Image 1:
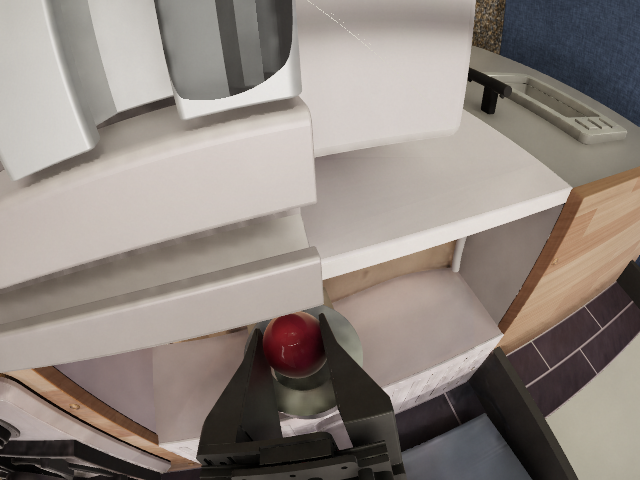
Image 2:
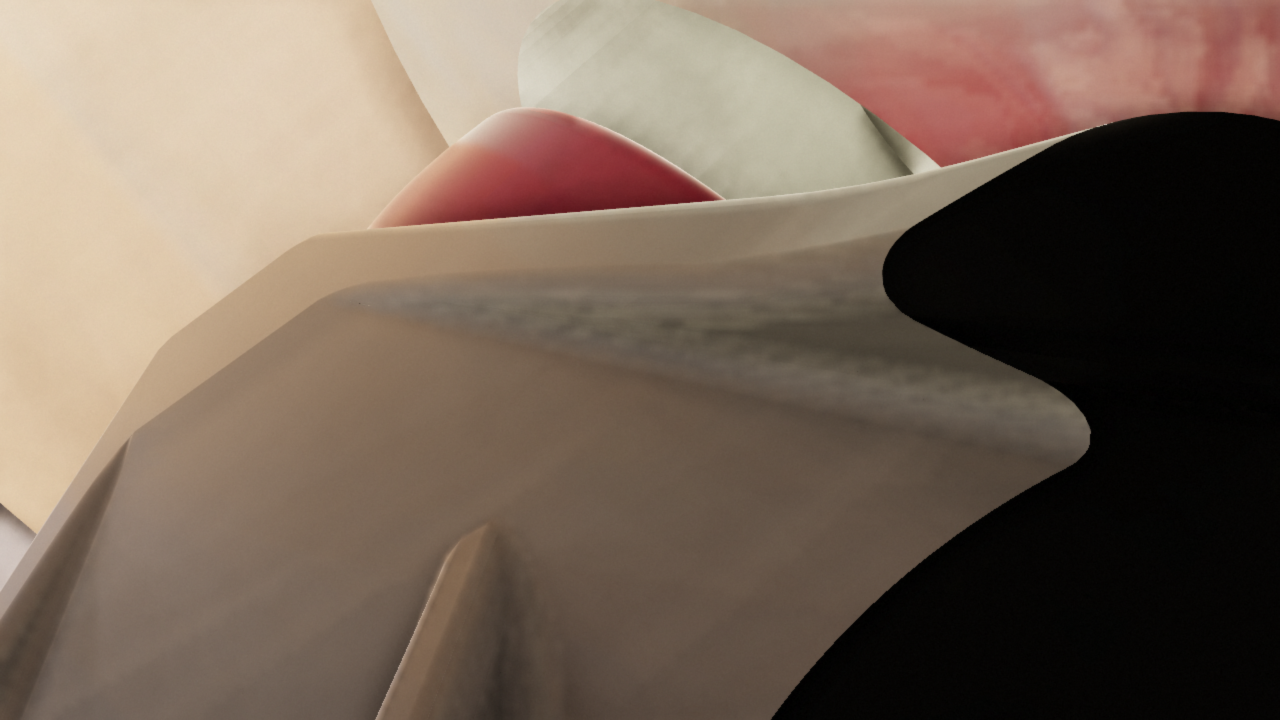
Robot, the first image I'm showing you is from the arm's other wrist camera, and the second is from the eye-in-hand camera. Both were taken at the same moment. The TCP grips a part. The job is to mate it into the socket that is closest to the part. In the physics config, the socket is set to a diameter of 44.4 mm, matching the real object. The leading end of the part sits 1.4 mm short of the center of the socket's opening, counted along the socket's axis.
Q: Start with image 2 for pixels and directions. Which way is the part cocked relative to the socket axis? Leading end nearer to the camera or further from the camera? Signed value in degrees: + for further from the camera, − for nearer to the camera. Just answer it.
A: -0.8
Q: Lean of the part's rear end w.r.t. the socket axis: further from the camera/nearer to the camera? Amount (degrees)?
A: 0.8° further
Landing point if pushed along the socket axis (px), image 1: [297, 348]
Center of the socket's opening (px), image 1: [302, 356]
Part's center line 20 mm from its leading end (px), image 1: [293, 339]
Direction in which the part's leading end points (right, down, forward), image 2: [0.68, -0.70, 0.22]
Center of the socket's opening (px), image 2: [803, 350]
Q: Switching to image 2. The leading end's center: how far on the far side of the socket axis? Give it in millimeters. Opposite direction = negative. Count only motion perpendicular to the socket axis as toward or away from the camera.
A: +5
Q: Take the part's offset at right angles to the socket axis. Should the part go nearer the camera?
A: Yes
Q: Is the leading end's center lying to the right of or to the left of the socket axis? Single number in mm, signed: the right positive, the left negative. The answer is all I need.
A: -2
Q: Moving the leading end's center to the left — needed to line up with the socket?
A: No
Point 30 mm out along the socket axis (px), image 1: [298, 342]
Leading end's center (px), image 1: [297, 347]
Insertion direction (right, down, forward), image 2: [0.69, -0.68, 0.23]
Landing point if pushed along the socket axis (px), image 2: [753, 345]
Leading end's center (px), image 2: [737, 361]
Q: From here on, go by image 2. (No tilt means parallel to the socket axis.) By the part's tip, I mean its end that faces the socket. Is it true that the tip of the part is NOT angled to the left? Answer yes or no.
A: no
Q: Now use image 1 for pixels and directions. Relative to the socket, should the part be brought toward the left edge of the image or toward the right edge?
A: It should be brought toward the right edge.
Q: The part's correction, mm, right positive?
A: 1 mm
